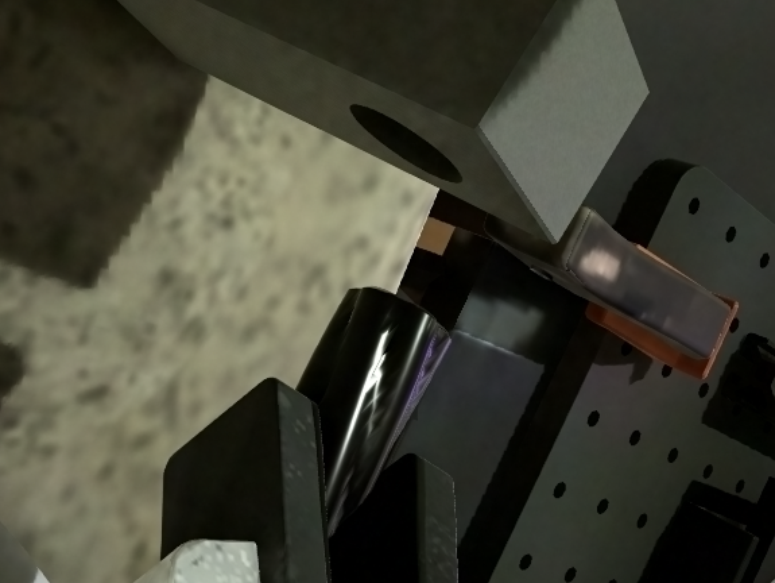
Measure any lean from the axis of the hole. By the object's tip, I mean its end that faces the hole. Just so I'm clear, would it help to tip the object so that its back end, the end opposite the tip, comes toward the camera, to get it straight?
No

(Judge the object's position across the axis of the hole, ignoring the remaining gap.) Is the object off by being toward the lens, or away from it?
Away from the lens, 2.0 mm.

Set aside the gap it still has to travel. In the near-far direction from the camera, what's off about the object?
It's too far from the camera.

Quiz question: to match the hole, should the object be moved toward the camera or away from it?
Toward it

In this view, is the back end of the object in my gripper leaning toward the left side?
No

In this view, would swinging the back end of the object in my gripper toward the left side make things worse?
No

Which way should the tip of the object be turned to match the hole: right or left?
Right

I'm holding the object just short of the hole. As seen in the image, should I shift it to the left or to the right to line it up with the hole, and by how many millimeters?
To the left, 11.4 mm
